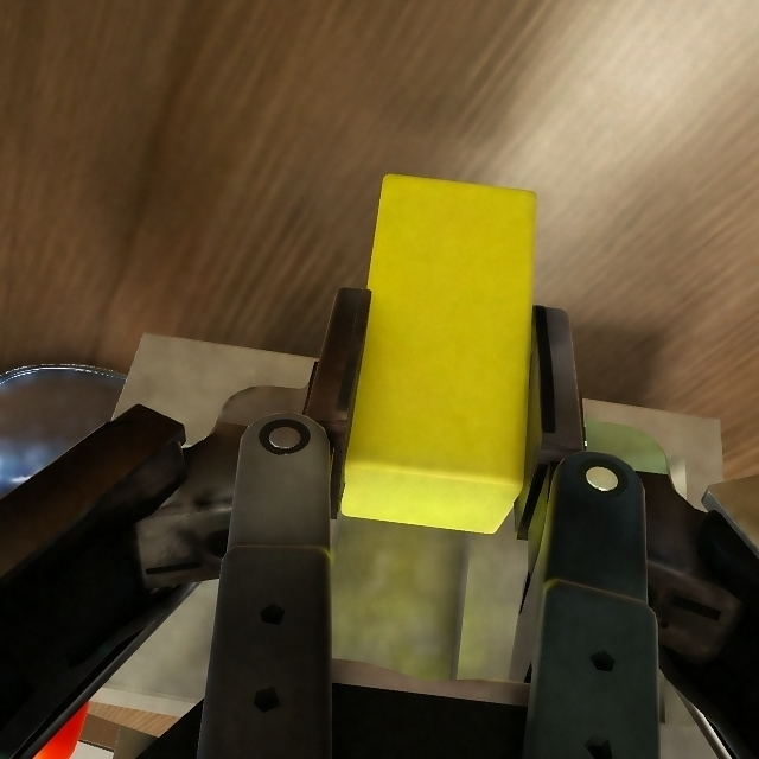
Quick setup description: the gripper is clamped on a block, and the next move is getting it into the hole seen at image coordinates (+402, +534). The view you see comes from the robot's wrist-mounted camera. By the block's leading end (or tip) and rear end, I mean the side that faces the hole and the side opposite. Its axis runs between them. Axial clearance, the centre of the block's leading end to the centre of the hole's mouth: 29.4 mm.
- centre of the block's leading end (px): (431, 386)
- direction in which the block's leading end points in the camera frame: [-0.04, 0.44, 0.90]
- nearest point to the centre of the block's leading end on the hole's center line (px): (410, 483)
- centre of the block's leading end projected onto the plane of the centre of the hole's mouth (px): (421, 446)

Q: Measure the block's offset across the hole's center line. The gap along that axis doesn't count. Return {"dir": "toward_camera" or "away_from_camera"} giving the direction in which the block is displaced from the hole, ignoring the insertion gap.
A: {"dir": "away_from_camera"}

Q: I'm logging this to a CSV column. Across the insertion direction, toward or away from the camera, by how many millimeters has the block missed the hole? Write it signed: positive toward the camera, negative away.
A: -22.2

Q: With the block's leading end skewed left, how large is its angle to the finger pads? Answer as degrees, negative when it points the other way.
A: 1.2

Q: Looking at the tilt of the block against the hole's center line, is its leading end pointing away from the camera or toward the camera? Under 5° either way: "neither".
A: neither

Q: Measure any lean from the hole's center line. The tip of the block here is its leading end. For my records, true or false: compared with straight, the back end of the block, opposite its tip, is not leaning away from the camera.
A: True

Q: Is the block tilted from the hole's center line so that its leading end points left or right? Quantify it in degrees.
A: left, 1.4°

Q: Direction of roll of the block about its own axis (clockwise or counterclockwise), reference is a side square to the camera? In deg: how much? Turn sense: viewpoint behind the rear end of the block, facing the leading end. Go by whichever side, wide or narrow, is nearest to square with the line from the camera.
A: counterclockwise, 6.4°

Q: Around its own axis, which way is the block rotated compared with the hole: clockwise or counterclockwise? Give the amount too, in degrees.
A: counterclockwise, 2.6°

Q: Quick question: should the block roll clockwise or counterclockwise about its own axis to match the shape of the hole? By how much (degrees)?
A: clockwise, 2.6°
